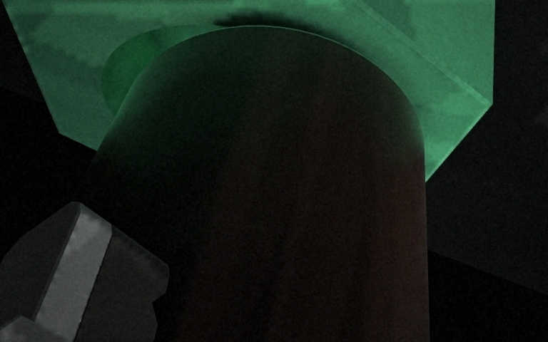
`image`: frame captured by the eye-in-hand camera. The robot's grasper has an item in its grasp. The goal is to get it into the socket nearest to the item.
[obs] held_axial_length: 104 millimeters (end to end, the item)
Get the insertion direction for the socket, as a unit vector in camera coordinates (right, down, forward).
[0.20, -0.87, 0.46]
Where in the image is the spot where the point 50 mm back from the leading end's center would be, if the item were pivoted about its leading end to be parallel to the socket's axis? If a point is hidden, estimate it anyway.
[226, 333]
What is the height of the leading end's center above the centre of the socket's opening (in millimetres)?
14.0 mm
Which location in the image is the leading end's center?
[268, 153]
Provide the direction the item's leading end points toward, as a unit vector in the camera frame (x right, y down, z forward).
[0.16, -0.73, 0.67]
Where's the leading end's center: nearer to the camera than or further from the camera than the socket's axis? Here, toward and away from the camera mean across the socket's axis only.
Nearer
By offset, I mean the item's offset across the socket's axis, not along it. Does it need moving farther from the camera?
Yes.
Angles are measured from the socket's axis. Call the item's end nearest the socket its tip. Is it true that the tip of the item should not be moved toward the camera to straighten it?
No
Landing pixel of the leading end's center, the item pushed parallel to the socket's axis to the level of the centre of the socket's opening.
[278, 111]
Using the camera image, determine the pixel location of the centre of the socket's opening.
[236, 122]
